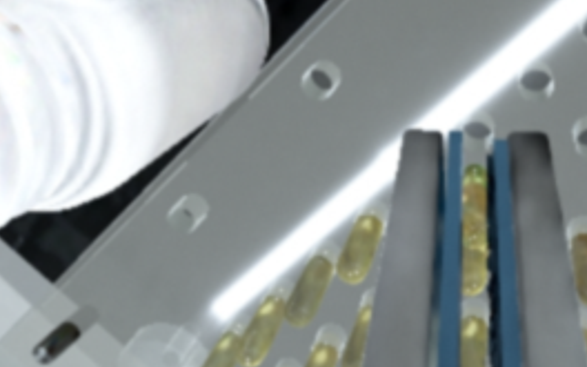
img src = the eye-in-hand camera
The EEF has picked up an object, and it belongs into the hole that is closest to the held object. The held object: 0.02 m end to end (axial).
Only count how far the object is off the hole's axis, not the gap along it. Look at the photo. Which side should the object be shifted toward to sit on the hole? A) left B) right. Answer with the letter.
A
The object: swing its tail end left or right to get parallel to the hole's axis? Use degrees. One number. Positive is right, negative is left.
-5
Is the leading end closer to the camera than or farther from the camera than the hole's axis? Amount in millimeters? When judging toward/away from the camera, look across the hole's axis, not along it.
farther, 4 mm
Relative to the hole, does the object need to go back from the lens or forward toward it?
Forward toward the lens, 4 mm.
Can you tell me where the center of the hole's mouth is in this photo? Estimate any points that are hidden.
(475, 137)
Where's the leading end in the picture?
(474, 172)
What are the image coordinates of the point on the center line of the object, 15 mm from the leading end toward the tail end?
(474, 222)
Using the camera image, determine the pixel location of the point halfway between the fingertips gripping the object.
(474, 176)
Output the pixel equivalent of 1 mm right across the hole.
5.3
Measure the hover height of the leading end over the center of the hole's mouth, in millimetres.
5 mm
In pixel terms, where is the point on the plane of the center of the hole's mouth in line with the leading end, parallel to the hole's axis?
(476, 157)
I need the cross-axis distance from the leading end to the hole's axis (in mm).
4 mm
